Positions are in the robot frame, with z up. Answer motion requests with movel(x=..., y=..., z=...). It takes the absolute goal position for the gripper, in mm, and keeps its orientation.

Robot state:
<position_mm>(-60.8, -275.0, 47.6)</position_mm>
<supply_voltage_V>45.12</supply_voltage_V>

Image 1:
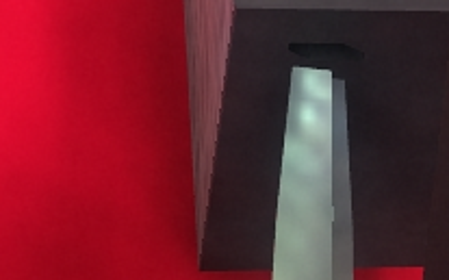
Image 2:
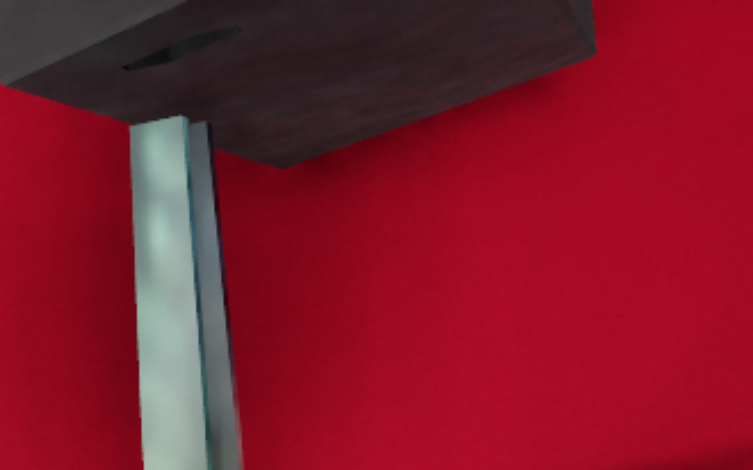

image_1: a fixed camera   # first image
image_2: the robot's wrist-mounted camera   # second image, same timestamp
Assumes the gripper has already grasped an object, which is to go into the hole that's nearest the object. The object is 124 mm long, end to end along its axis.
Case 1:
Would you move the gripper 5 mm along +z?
movel(x=-60.8, y=-275.0, z=52.6)
